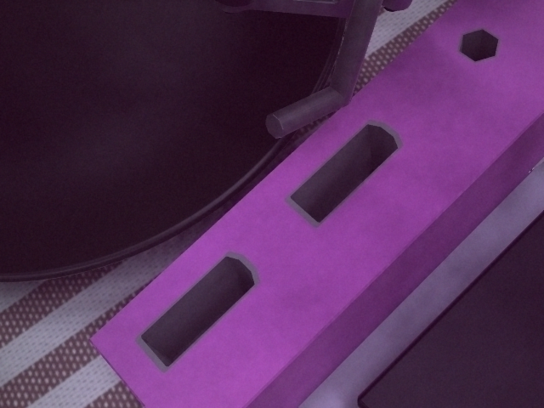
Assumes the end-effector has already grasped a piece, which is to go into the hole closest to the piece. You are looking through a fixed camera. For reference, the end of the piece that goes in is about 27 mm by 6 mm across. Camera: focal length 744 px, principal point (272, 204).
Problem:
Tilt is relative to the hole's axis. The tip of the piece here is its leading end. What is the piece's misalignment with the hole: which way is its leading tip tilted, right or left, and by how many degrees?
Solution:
Left, 22 degrees
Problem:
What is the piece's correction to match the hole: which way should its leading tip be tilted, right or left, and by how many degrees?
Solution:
Right, 22 degrees
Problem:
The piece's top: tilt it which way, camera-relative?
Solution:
Toward the camera.
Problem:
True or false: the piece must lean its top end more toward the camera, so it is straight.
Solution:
True
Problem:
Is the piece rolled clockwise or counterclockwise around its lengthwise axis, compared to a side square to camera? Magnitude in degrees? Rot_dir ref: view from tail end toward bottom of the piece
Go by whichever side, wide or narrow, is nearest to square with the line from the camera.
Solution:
35° clockwise
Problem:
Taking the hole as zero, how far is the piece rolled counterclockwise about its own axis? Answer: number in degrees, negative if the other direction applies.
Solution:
0
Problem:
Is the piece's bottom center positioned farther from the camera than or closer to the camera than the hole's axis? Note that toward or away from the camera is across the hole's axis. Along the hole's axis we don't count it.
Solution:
Farther
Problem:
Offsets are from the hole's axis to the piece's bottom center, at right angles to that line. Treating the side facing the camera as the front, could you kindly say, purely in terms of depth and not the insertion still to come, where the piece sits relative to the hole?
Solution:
Behind it
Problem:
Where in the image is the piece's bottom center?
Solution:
(309, 117)
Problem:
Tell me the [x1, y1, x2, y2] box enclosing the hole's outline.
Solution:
[292, 124, 396, 222]
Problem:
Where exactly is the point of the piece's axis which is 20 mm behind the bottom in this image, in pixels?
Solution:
(327, 52)
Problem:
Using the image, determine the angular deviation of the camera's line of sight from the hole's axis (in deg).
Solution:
28
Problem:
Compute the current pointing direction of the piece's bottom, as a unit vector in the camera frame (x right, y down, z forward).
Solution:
[-0.18, 0.68, 0.71]
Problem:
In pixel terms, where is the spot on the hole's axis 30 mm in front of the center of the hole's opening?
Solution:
(335, 112)
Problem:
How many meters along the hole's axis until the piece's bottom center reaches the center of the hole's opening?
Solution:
0.0207 m
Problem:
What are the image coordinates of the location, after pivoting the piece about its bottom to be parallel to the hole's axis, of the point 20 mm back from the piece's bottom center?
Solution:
(298, 72)
